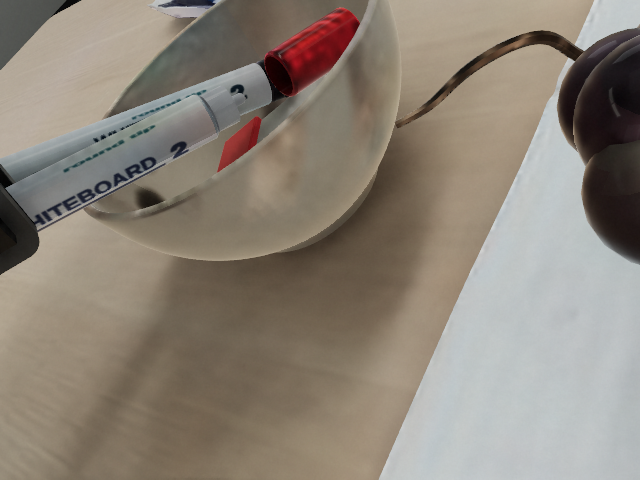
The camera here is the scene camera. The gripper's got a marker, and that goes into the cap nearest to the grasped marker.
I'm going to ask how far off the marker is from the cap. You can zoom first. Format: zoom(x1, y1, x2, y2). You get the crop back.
zoom(120, 20, 330, 230)
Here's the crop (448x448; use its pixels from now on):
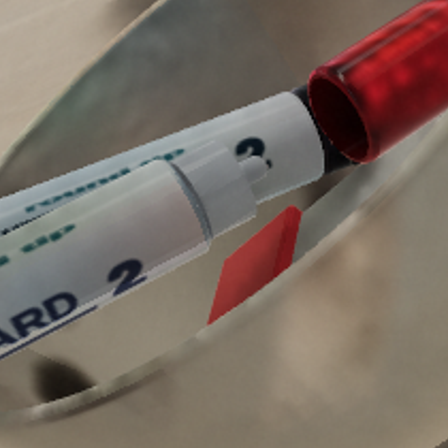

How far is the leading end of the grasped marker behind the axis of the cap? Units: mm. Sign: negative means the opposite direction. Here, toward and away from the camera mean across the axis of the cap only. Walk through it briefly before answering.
Leading end at [265, 162], cap at [339, 119]
Gap along the axis ≈ 13.1 mm
Pushed straight in, it lands at [337, 115]
Its miss has a component of 0.3 px toward the viewer
Scale that way ≈ 3.08 px/mm
Offset = 0.3 / 3.08 = 0.1 mm
Answer: -0.1

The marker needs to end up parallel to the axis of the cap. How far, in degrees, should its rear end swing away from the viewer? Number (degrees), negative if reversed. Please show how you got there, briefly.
If it were straight, the marker would be seen about 68° from end-on
It's seen about 74° from end-on
Its rear end leans 74 - 68 = 6° away from the viewer, so its leading end points toward the viewer
Answer: -6

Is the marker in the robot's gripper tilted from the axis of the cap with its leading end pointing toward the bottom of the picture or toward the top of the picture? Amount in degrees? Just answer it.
6 degrees down

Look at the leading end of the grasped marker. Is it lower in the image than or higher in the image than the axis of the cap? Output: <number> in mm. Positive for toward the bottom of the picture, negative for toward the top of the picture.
-0.6
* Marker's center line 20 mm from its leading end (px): [138, 228]
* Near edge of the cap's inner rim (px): [356, 108]
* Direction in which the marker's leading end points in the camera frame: [0.81, -0.51, 0.27]
